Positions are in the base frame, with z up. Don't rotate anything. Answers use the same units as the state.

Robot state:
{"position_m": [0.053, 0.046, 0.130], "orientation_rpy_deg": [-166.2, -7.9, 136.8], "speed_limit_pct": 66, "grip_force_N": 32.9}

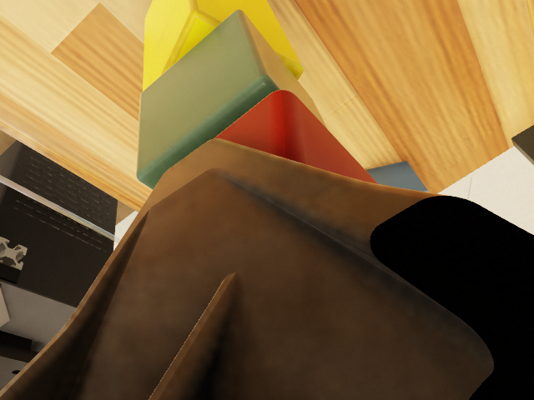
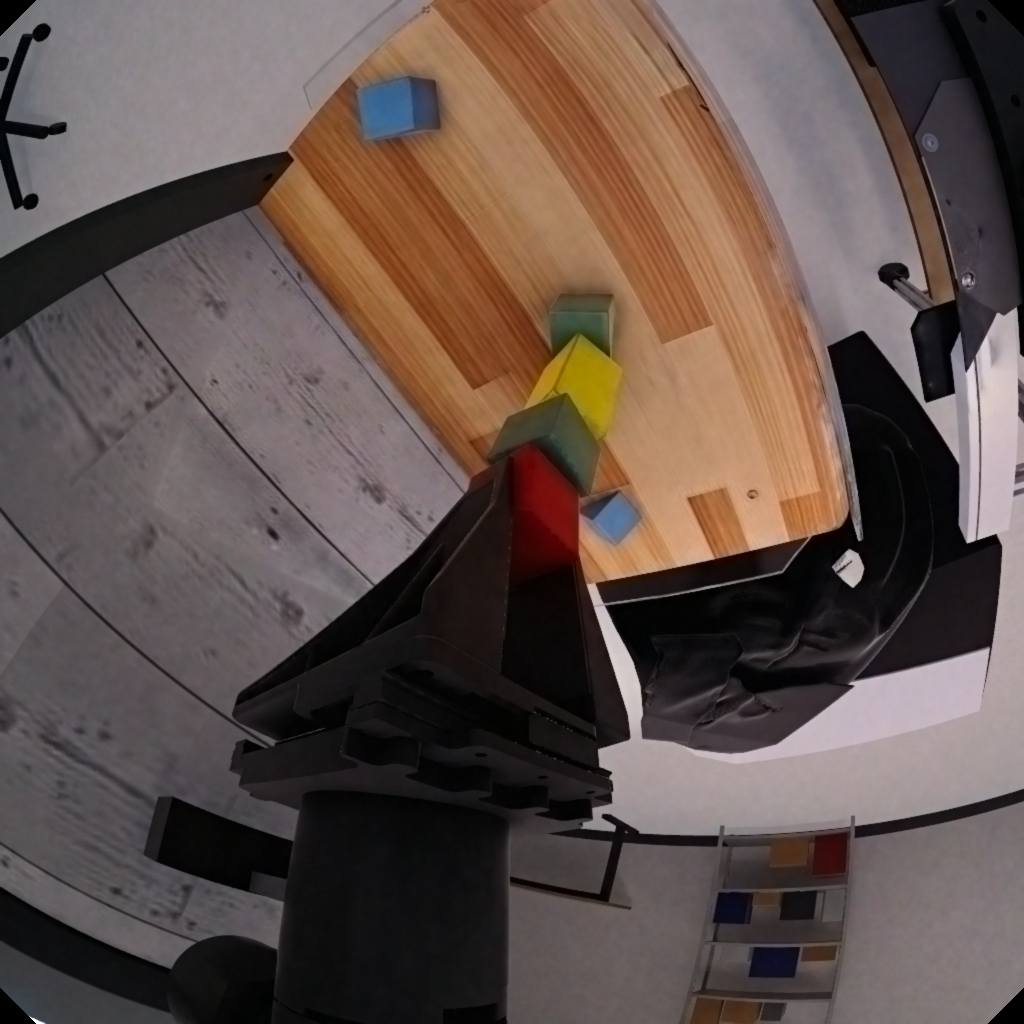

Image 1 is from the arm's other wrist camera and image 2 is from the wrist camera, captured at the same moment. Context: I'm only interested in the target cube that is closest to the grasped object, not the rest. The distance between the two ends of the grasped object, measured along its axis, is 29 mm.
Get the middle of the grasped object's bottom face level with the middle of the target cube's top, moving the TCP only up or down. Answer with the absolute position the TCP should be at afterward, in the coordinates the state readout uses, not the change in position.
[0.053, 0.046, 0.125]
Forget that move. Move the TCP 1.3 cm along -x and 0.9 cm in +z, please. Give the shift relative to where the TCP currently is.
[-0.013, 0.000, 0.009]
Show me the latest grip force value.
32.9 N
